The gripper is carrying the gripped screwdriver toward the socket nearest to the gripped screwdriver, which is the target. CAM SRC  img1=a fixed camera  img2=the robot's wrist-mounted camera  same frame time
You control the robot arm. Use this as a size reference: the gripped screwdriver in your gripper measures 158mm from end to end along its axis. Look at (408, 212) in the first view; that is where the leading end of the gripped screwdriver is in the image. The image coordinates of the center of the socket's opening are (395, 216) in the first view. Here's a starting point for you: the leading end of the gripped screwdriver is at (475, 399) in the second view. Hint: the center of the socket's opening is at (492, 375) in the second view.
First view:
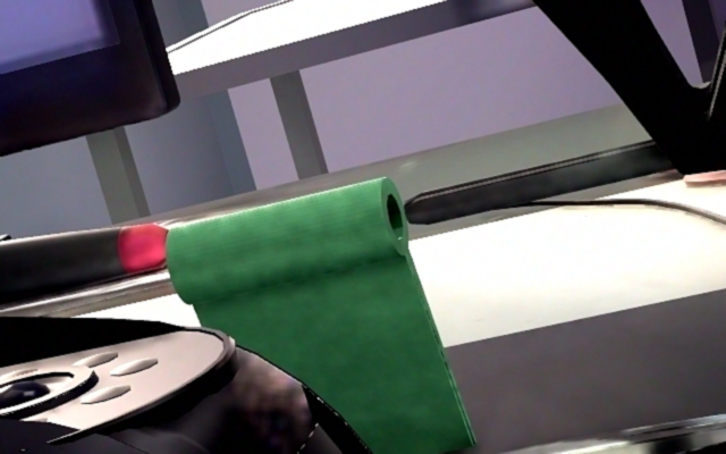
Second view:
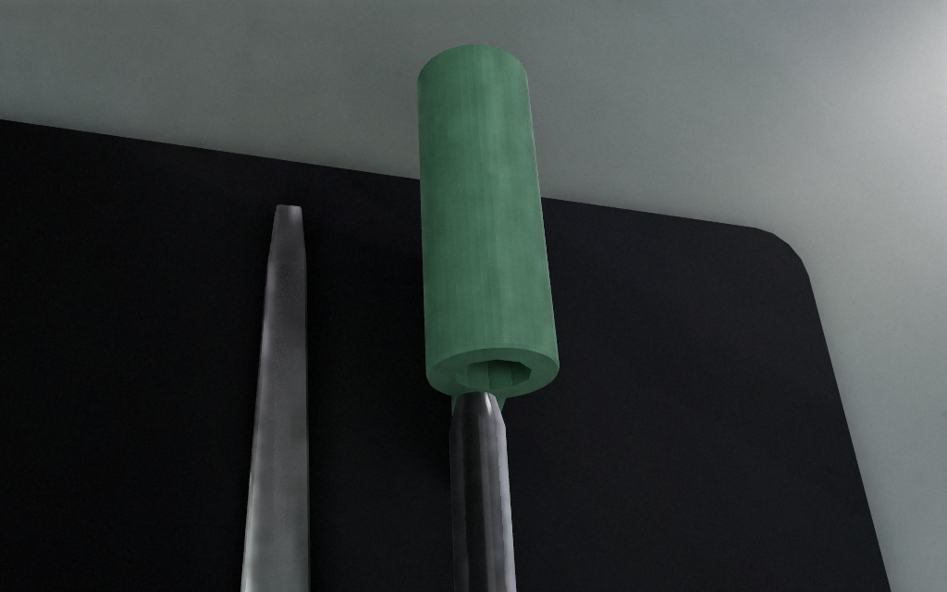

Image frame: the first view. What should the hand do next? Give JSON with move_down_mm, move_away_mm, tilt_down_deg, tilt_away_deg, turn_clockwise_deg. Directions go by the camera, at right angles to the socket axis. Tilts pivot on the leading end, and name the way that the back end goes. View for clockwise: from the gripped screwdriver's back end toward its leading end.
{"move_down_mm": 0.3, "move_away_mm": 3.5, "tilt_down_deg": 0, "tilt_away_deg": 0, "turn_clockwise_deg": 0}
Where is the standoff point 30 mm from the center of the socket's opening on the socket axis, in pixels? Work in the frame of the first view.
(510, 189)
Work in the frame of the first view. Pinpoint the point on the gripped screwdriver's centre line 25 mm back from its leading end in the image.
(504, 190)
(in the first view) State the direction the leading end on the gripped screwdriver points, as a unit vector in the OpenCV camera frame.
[-0.93, 0.21, 0.29]
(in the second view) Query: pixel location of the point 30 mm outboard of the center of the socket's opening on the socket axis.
(507, 579)
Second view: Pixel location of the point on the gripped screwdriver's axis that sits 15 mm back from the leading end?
(480, 499)
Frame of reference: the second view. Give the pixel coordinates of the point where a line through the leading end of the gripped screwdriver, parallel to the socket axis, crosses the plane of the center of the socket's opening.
(473, 371)
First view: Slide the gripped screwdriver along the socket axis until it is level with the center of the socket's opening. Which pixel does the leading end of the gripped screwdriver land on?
(391, 216)
